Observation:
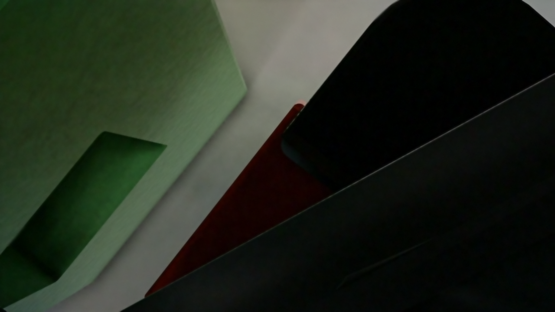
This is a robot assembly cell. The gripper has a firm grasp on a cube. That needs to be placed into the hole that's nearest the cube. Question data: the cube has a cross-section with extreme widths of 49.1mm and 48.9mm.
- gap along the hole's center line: 22.5 mm
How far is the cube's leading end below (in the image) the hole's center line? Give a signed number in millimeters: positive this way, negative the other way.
-30.6
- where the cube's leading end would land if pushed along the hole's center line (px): (161, 120)
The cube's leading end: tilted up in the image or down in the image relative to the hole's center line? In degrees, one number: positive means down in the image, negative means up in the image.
2
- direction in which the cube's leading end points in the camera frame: [-0.79, -0.62, -0.04]
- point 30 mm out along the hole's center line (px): (174, 305)
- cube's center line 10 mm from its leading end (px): (268, 206)
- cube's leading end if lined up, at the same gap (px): (149, 284)
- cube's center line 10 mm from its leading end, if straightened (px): (267, 206)
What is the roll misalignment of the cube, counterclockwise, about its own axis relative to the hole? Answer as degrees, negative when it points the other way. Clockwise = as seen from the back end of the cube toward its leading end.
10
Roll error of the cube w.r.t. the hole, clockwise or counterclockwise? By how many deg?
counterclockwise, 10 degrees
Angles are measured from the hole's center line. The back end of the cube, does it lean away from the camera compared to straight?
Yes
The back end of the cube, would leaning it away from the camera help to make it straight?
No
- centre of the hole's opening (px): (74, 223)
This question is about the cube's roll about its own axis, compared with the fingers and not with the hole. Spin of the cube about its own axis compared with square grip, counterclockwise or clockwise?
clockwise
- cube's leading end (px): (234, 180)
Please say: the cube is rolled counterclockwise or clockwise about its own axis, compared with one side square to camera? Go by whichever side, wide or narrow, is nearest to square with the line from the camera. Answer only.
counterclockwise
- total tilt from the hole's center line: 3 degrees
